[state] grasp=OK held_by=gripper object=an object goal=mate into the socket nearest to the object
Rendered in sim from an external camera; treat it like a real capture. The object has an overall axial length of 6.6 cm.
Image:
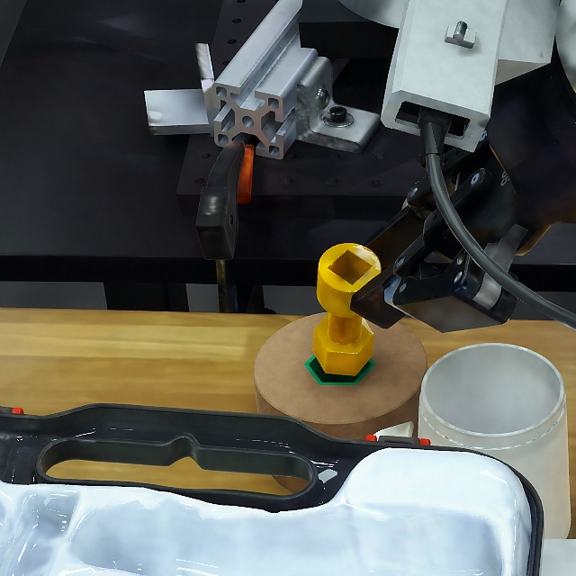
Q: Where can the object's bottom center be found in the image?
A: [342, 353]
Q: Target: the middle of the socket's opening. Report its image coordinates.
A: [340, 364]
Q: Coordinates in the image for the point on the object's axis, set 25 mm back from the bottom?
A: [345, 322]
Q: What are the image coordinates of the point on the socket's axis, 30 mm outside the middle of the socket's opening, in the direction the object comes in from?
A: [336, 315]
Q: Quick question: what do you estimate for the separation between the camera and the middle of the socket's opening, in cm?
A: 96.7 cm
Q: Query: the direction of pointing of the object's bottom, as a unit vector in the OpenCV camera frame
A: [-0.04, 0.62, 0.78]
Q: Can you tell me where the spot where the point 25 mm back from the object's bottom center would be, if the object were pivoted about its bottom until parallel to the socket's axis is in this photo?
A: [339, 313]
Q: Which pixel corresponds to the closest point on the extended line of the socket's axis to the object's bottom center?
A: [339, 353]
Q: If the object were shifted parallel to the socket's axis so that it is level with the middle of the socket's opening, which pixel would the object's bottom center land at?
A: [343, 364]
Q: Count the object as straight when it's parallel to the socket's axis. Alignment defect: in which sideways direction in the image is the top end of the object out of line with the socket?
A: Right
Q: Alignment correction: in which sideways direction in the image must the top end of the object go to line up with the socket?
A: Left
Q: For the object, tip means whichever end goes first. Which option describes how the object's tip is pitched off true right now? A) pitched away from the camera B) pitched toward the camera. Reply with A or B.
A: A
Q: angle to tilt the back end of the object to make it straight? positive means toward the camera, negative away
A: -14°
